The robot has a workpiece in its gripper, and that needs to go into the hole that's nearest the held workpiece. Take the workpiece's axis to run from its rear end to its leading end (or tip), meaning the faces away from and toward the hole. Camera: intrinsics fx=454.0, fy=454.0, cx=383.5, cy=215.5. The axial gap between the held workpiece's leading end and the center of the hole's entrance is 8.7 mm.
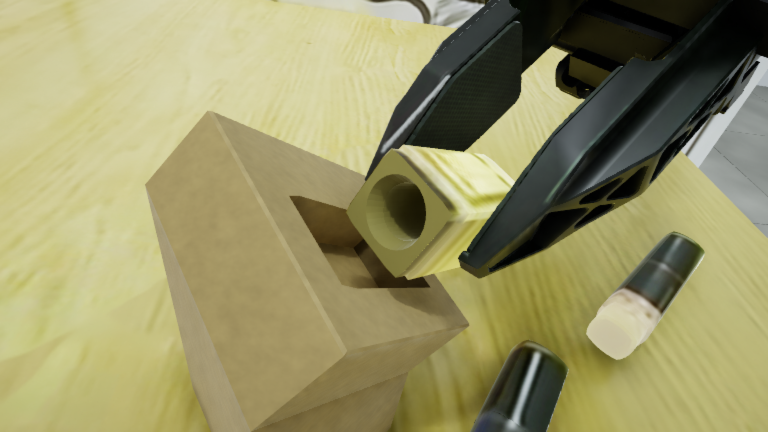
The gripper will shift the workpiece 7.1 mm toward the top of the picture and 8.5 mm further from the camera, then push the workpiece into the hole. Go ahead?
Not yet. That move goes the wrong way. Tilt the workpiece's rear end 9° toward the bottom of the picture and 13° further from the camera, pivoting on its leading end. Shift the workpiece 7.1 mm toward the top of the picture and 8.5 mm nearer to the camera. Then guide it straight in.

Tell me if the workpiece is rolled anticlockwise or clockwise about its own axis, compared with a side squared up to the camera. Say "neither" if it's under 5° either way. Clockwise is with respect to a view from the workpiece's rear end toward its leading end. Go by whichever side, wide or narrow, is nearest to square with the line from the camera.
clockwise
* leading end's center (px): (421, 239)
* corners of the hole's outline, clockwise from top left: (286, 192), (383, 219), (431, 288), (344, 288)
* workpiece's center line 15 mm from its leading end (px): (457, 194)
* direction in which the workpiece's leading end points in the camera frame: [-0.52, 0.71, 0.47]
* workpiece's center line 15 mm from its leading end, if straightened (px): (467, 199)
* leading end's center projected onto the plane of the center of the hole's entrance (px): (396, 260)
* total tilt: 16°
